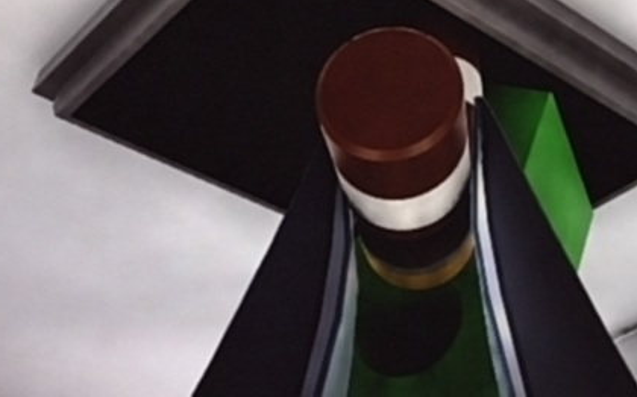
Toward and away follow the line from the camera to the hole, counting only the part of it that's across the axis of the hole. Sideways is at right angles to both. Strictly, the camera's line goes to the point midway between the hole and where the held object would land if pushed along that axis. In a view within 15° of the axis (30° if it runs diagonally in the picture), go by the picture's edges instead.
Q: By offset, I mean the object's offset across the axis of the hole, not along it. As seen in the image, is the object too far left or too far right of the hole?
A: Too far right
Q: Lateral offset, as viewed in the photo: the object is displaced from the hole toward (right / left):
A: Right
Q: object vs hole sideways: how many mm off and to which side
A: 8.2 mm, right
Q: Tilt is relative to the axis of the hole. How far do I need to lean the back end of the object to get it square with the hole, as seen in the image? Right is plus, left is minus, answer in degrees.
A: -6°
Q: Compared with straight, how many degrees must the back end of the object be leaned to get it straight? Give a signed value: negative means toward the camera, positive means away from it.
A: +15°
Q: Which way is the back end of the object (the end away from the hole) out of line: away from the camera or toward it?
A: Toward it
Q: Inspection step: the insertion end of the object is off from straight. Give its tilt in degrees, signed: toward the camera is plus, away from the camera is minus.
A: -15°
